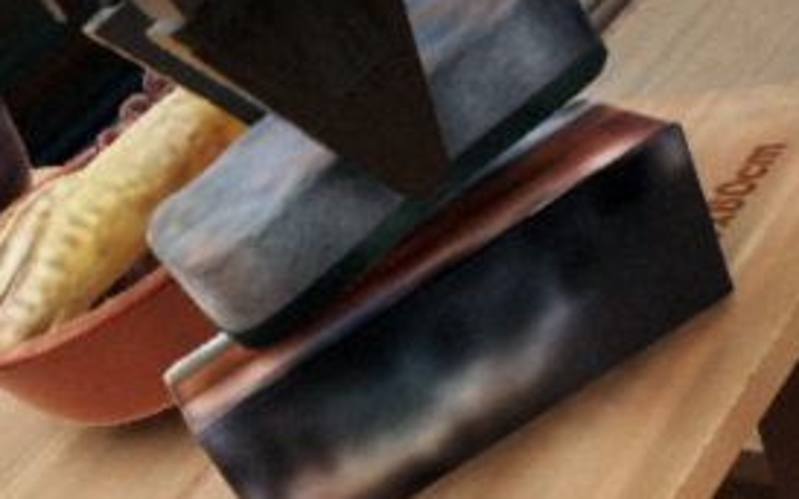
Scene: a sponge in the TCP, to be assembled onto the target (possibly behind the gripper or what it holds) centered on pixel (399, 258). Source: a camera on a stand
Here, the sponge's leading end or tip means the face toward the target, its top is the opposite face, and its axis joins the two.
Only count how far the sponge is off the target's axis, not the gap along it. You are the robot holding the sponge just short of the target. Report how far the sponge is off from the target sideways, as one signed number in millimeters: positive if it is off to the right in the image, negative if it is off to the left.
+3.5 mm
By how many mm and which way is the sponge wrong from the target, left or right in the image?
3.5 mm right
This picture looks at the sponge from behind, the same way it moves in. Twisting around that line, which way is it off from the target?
Counterclockwise.
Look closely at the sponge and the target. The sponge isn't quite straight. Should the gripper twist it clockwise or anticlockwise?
clockwise
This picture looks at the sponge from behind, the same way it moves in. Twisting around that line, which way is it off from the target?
Counterclockwise.
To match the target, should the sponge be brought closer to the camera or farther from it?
Closer
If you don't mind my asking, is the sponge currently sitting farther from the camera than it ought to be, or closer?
farther
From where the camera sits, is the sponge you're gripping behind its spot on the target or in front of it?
Behind
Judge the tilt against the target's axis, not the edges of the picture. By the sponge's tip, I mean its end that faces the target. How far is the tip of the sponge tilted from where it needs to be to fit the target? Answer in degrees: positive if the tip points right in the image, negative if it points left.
+8°
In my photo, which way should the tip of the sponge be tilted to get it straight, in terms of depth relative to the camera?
Away from the camera
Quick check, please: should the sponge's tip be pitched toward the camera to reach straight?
No
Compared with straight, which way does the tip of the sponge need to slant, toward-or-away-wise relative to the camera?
Away from the camera
